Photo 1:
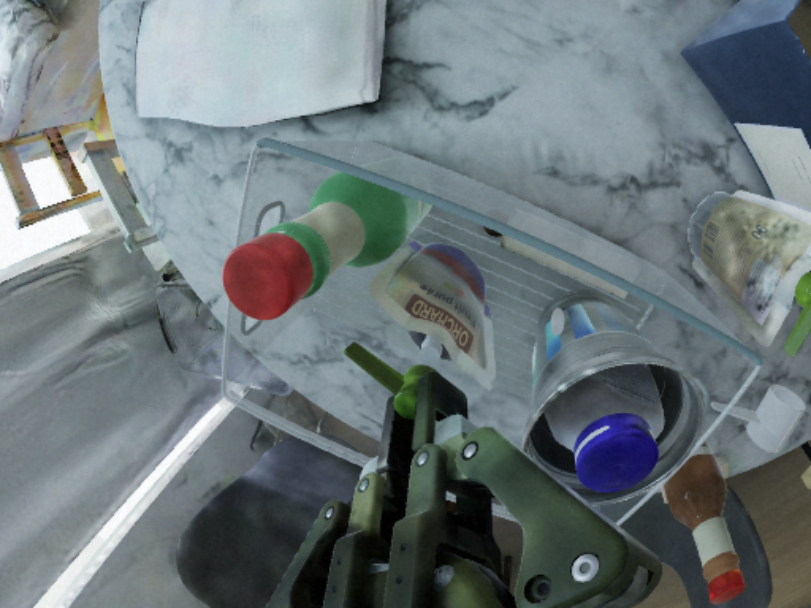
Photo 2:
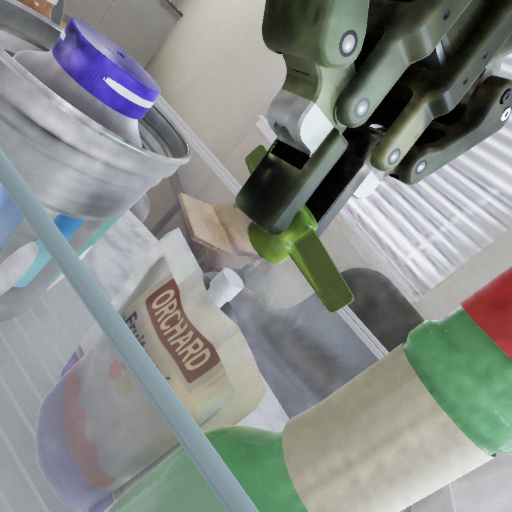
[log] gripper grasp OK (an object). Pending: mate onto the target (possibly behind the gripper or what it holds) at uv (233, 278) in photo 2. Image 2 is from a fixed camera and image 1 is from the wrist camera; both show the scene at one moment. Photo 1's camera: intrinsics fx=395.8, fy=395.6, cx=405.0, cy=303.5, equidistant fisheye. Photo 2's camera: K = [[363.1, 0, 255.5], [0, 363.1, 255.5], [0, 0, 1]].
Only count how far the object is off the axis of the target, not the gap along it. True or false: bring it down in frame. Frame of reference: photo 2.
True
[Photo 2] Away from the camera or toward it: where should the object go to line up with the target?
Toward it
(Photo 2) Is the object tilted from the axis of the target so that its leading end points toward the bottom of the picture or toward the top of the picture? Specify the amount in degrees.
7° up
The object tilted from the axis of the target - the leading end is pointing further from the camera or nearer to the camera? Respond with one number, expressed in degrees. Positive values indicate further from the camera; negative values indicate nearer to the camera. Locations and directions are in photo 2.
5
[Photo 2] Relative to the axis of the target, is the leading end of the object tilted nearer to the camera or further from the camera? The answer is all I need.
further
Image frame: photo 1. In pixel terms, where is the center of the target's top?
(429, 356)
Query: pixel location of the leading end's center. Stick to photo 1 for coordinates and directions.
(425, 381)
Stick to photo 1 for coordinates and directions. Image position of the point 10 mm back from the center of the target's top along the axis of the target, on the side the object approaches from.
(425, 368)
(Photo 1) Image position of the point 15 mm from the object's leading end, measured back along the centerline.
(414, 399)
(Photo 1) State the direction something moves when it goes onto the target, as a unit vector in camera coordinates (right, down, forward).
[0.22, -0.40, 0.89]
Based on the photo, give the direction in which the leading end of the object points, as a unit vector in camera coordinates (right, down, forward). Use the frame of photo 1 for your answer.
[0.33, -0.29, 0.90]
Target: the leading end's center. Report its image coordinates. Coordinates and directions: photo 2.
(260, 246)
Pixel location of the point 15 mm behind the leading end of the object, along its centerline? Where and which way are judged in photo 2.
(293, 221)
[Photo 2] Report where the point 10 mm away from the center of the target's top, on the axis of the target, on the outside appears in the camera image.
(252, 259)
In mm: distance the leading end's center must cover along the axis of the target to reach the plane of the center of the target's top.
14 mm
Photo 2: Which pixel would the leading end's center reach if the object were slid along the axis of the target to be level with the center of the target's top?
(234, 272)
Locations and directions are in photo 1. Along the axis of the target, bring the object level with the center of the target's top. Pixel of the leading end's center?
(431, 363)
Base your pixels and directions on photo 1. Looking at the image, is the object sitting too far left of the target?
No
